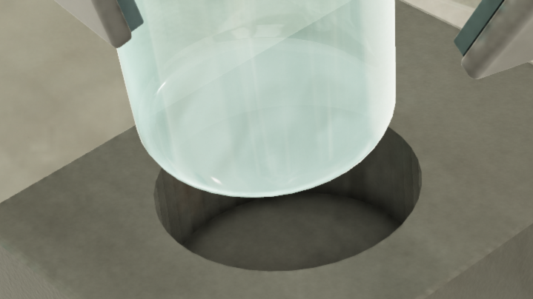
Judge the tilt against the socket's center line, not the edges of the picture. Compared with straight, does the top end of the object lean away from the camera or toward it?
toward
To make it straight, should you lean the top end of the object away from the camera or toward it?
away
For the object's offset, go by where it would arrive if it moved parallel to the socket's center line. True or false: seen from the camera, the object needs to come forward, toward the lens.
True
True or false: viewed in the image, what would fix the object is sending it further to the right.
True
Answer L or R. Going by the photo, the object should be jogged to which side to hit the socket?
R
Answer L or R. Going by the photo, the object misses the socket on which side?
L
